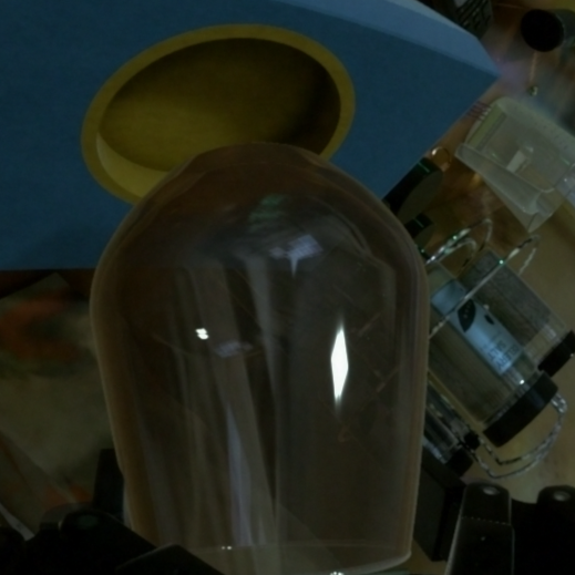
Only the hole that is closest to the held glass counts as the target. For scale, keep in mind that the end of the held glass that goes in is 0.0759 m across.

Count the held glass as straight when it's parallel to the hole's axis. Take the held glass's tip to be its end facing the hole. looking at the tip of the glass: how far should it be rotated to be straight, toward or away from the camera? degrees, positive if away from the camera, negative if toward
+5°

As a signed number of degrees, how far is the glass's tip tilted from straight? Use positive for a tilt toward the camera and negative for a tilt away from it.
+5°

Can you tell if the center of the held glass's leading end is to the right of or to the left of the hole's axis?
right

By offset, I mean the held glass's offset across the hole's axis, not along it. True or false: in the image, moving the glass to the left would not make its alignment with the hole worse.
True

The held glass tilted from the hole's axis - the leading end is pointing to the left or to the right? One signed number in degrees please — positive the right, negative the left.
9

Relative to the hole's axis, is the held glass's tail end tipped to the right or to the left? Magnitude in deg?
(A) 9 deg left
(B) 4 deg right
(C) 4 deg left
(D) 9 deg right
A

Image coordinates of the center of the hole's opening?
(221, 133)

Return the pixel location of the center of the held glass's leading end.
(248, 186)

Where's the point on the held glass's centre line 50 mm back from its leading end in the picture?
(263, 347)

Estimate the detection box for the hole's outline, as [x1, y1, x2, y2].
[97, 37, 340, 205]

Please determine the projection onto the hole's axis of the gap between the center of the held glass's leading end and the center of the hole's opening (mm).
22 mm

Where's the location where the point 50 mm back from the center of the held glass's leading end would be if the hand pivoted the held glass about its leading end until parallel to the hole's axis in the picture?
(290, 337)

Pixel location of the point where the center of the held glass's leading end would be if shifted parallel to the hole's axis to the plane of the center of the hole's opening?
(232, 133)
